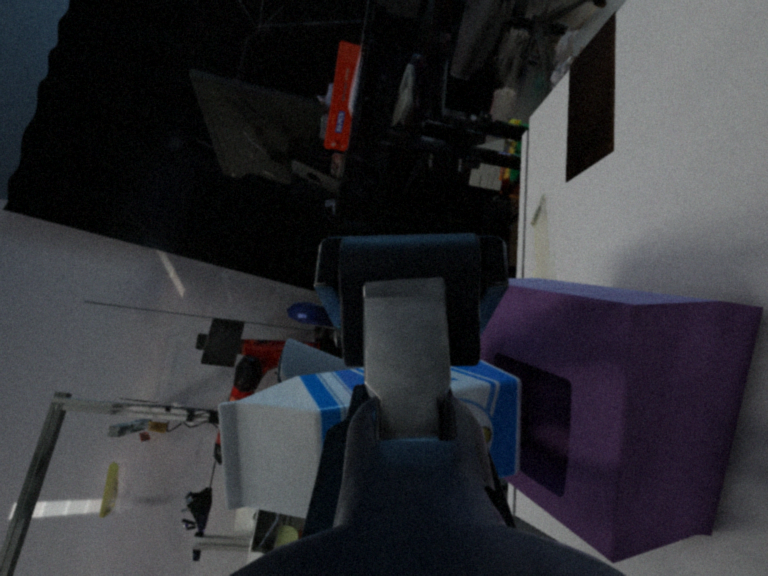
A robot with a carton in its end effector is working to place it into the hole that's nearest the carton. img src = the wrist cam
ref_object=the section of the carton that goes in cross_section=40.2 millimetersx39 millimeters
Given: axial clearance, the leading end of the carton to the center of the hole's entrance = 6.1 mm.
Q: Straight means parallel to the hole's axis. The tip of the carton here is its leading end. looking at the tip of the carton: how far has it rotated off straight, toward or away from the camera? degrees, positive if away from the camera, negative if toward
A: -4°
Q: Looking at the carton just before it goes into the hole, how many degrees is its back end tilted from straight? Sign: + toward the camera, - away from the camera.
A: -4°
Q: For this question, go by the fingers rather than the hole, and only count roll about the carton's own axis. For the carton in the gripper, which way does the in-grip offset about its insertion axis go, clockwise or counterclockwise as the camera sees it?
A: clockwise
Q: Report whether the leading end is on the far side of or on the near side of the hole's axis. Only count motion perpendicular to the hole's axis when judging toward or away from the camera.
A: far side
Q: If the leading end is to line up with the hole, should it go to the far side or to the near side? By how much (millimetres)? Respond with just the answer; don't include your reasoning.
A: 10.9 mm to the near side
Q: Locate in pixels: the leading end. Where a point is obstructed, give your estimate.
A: (494, 408)
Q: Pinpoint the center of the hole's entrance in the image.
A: (525, 419)
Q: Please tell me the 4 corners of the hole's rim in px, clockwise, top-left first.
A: (493, 351), (573, 381), (565, 502), (488, 448)
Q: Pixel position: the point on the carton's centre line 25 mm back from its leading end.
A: (439, 418)
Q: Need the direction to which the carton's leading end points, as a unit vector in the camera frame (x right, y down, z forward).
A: [0.94, -0.07, 0.34]
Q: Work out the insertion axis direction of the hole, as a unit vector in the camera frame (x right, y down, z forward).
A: [0.92, -0.02, 0.39]
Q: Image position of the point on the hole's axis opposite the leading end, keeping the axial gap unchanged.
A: (513, 421)
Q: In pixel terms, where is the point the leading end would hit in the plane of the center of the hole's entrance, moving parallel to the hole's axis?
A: (506, 407)
